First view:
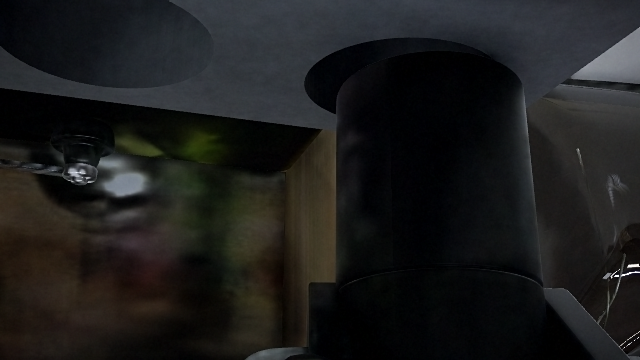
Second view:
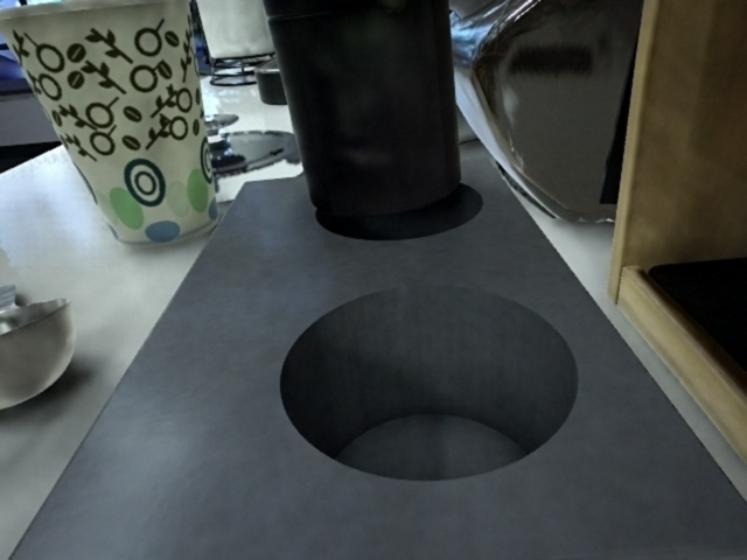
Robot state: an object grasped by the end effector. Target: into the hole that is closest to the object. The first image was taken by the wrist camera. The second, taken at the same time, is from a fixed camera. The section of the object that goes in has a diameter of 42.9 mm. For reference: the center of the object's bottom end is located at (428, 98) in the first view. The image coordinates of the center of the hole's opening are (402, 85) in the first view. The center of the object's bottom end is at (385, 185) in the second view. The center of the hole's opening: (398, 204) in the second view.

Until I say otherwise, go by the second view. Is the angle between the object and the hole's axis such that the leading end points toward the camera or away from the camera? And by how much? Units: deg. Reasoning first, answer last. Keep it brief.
Leading end at (385, 185)
30 mm back along its center line: (367, 74)
If it were straight, that would be at (375, 72)
The difference has a component of 0.4 px toward the camera
At about 0.56 px/mm, that's 0.4 / 0.56 = 0.7 mm
Its tail end leans asin(0.7 / 30) = 1° that way, so its leading end points away from the camera
Answer: Away, 1°

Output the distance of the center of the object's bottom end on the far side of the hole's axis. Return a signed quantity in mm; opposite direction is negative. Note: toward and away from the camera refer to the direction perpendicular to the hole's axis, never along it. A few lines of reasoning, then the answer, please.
The second view: leading end at (385, 185), hole at (398, 204)
The first view: leading end at (428, 98), hole at (402, 85)
Let g be the gap along the axis, d the offset away from the second view's camera, and s the offset to the right in the second view
s ≈ -3.2 mm
In the second view it looks 5.5 mm out along the axis: 0.93 g + 0.37 d = 5.5
In the first view it looks 6.0 mm across the axis (right is positive): 0.91 d - 0.42 s = 6.0
Solving: g = 3.9 mm, d = 5.1 mm
Answer: 5.1

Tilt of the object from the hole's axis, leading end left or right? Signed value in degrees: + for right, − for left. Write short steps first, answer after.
Leading end at (385, 185)
30 mm back along its center line: (367, 74)
If it were straight, that would be at (375, 72)
The difference has a component of 7.4 px left
At about 3.95 px/mm, that's 7.4 / 3.95 = 1.9 mm
Its tail end leans asin(1.9 / 30) = 4° that way, so its leading end points right
Answer: 4
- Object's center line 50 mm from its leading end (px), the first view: (438, 311)
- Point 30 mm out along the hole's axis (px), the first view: (405, 207)
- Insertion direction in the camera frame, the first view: [0.01, -0.95, 0.32]
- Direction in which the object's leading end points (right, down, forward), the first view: [0.01, -0.92, 0.38]
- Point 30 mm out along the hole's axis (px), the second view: (389, 91)
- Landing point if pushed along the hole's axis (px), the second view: (386, 198)
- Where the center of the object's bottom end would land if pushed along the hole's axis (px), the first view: (428, 83)

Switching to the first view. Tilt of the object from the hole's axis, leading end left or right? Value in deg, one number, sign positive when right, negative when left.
0
